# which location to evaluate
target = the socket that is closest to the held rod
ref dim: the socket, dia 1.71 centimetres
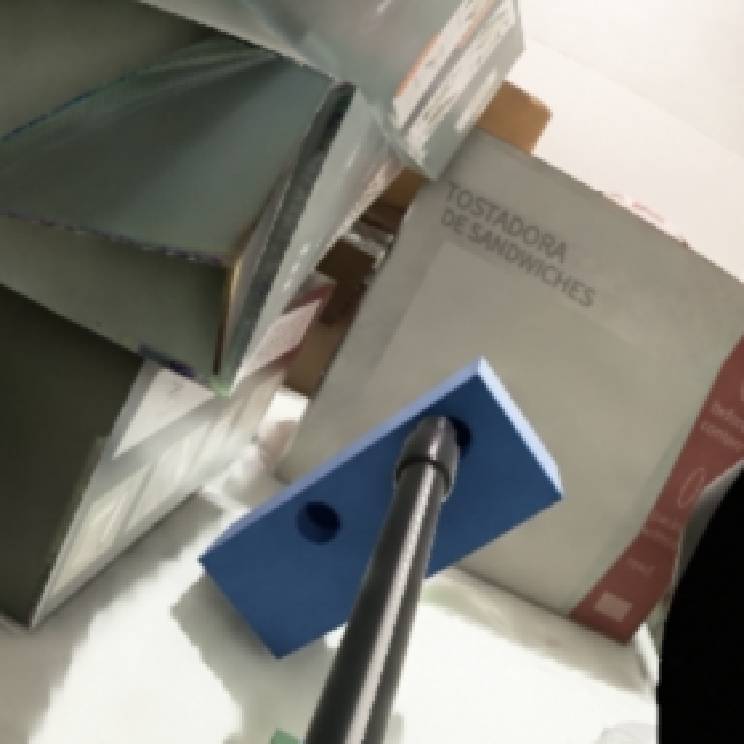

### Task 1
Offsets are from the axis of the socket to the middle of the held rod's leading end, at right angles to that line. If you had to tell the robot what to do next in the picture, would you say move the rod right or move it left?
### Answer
I'd say move it right.
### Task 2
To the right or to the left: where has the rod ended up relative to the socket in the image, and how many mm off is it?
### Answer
To the left, 4.4 mm
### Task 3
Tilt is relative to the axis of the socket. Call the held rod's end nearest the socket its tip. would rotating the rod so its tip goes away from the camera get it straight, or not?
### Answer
yes
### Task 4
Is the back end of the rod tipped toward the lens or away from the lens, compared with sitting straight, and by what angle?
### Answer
Away from the lens, 7°
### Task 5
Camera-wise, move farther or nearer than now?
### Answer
Farther
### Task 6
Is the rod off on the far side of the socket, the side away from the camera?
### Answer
No
